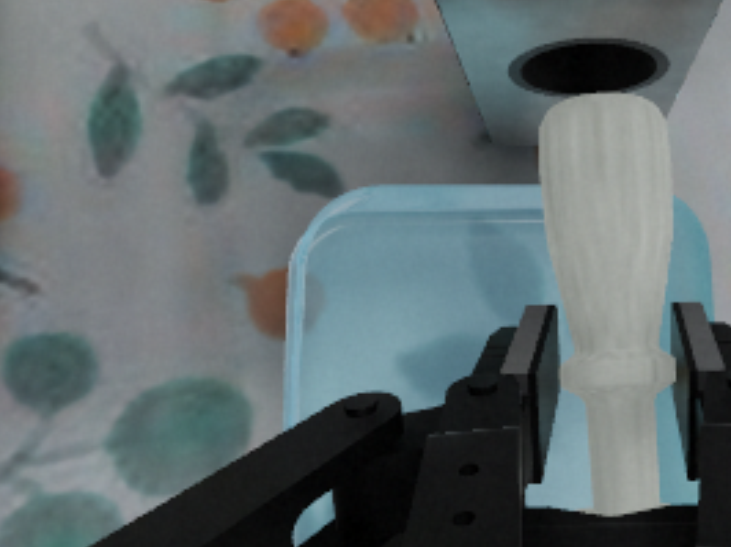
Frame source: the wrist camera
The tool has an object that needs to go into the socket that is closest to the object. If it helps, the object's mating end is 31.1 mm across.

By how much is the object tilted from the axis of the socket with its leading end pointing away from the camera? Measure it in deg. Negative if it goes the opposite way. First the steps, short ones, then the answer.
If it were straight, the object would be seen about 72° from end-on
It's seen about 69° from end-on
Its tail end leans 72 - 69 = 3° nearer to the camera, so its leading end points further from the camera
So: 3

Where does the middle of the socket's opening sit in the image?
(589, 71)

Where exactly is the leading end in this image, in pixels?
(602, 112)

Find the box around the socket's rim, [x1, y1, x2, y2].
[520, 43, 656, 94]

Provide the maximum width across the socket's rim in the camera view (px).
136

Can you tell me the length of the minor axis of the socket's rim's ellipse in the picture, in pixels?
51

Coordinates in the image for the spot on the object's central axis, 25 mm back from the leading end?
(608, 213)

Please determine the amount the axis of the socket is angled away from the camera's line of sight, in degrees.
69

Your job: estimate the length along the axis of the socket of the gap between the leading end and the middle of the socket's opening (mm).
10.7

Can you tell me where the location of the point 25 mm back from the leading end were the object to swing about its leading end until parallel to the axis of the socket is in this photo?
(608, 214)

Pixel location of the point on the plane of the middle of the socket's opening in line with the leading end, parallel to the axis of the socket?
(599, 70)

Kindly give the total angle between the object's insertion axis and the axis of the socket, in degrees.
4
